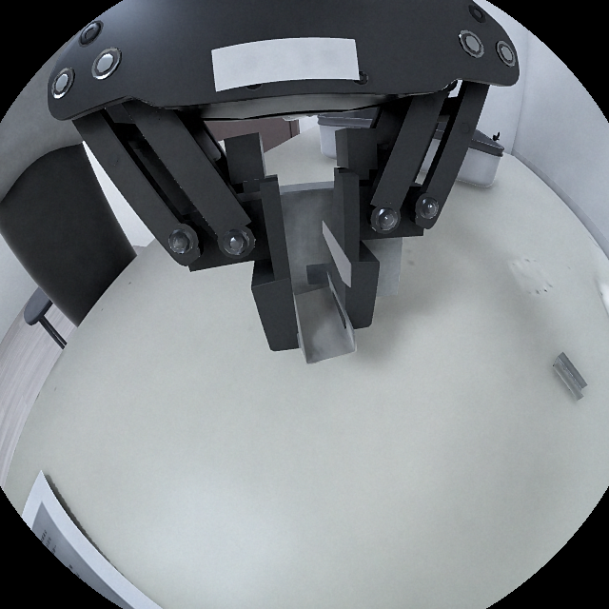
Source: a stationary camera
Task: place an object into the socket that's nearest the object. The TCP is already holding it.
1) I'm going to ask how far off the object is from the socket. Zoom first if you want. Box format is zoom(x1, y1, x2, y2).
zoom(230, 220, 380, 370)
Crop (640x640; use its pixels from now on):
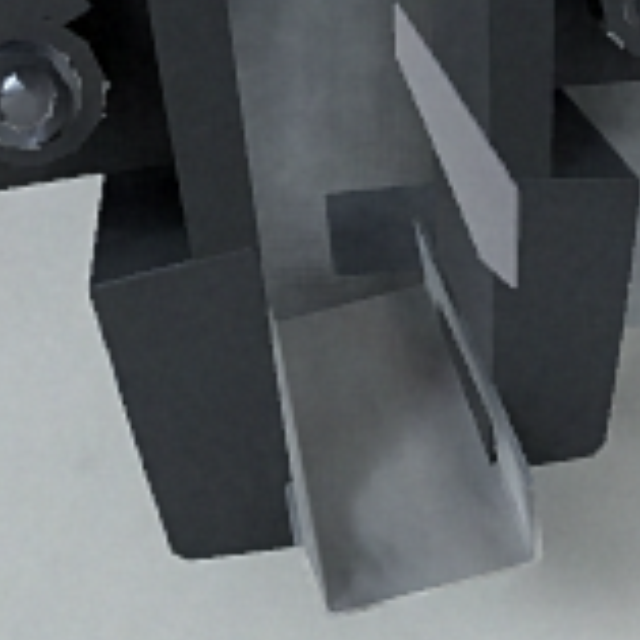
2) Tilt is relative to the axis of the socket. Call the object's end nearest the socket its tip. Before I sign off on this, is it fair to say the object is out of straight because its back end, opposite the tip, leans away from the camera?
Yes
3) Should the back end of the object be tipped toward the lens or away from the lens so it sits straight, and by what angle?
Toward the lens, 4°
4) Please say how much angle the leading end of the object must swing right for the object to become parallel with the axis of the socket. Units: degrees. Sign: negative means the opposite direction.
4
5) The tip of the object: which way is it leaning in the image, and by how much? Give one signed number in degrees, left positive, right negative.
4°
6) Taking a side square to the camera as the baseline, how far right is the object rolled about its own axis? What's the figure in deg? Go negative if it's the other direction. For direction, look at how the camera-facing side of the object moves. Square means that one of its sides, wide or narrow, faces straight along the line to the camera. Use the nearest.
2
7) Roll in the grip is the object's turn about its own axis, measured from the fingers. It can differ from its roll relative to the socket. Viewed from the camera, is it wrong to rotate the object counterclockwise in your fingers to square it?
Yes
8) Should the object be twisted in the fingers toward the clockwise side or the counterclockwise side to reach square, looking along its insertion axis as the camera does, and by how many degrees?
the clockwise side, 8 degrees
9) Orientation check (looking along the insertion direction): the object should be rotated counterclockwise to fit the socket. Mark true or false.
False
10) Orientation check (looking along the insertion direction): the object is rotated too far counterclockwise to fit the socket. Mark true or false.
True
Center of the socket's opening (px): (415, 227)
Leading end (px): (343, 272)
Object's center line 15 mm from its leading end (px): (381, 403)
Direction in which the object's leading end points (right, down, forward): [-0.13, -0.60, 0.79]
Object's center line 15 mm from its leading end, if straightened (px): (360, 394)
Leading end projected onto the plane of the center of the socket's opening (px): (338, 236)
